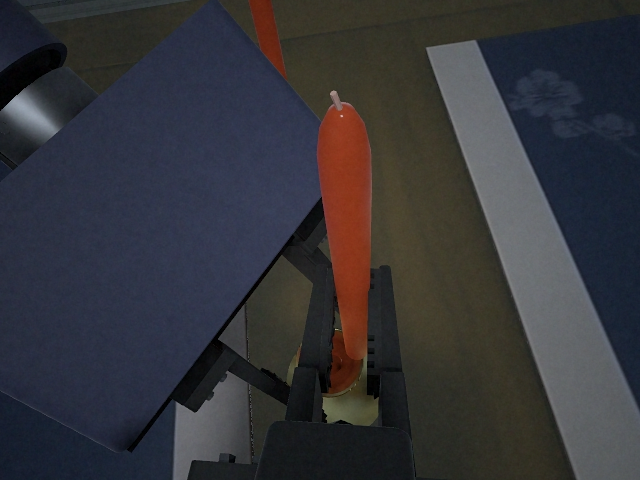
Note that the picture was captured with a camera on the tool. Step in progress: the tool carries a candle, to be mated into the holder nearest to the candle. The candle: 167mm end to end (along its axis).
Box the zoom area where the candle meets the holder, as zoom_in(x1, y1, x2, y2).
zoom_in(210, 260, 430, 480)
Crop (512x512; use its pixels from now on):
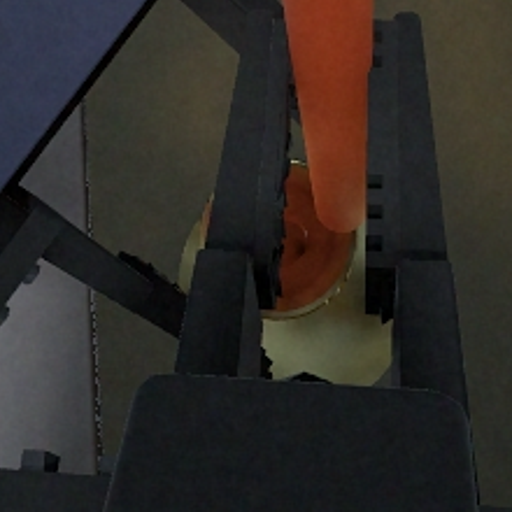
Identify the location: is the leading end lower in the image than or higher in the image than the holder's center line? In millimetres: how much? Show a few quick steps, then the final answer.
Leading end at [341, 206], holder at [277, 234]
Gap along the axis ≈ 2.3 mm
Pushed straight in, it lands at [341, 209]
Its miss has a component of 24.2 px toward the top of the picture
Scale that way ≈ 4.61 px/mm
Offset = 24.2 / 4.61 = 5.2 mm
Answer: 5.2 mm higher
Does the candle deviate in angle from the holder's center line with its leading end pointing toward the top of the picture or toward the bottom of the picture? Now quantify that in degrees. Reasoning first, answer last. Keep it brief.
Leading end at [341, 206]
50 mm back along its center line: [337, 138]
If it were straight, that would be at [338, 141]
The difference has a component of 2.9 px toward the top of the picture
At about 5.65 px/mm, that's 2.9 / 5.65 = 0.5 mm
Its tail end leans asin(0.5 / 50) = 1° that way, so its leading end points toward the bottom of the picture
Answer: 1° down
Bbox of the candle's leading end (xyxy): [315, 180, 368, 233]
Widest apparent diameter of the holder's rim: 143 px
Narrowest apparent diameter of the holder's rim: 138 px
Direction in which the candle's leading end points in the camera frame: [0.09, 0.47, 0.88]
